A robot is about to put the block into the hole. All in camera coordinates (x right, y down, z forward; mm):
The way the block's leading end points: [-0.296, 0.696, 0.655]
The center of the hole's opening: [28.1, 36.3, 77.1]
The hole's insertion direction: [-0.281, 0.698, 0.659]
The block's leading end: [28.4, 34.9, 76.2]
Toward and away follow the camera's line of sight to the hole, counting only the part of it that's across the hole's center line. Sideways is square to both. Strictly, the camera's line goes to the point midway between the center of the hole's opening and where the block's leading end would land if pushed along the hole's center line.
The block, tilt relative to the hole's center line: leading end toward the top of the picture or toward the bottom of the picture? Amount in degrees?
0 deg
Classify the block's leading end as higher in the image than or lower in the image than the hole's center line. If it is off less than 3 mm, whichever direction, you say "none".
none
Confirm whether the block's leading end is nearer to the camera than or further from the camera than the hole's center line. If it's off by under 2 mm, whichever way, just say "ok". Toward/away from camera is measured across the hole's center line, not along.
ok
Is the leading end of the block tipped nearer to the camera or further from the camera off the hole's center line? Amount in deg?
1 deg nearer
